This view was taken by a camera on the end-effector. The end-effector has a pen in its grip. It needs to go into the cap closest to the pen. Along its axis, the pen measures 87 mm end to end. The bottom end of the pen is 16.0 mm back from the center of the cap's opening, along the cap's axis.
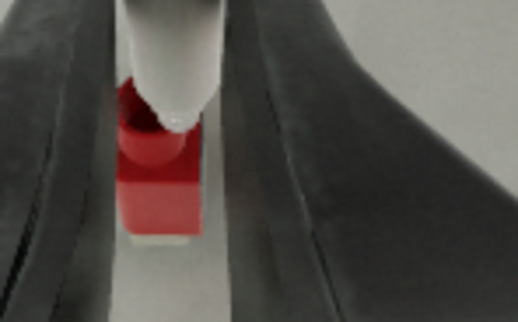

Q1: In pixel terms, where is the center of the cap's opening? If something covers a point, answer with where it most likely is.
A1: [148, 104]
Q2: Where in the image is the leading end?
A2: [179, 123]
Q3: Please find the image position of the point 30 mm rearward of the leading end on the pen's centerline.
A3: [173, 18]
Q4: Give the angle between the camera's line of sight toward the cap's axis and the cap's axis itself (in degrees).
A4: 22 degrees
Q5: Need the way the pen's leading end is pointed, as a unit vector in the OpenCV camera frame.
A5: [0.04, 0.53, 0.85]
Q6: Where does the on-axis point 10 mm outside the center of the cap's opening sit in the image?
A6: [144, 73]
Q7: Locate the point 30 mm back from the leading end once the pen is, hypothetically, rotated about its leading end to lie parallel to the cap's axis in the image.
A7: [170, 13]
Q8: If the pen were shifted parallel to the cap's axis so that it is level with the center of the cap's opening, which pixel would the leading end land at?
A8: [183, 171]
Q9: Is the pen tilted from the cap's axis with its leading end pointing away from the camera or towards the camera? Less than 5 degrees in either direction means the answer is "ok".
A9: ok
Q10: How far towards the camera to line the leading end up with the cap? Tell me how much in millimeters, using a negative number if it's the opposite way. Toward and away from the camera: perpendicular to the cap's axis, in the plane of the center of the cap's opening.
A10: -9.1
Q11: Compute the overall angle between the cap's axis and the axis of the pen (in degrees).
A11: 1 degree
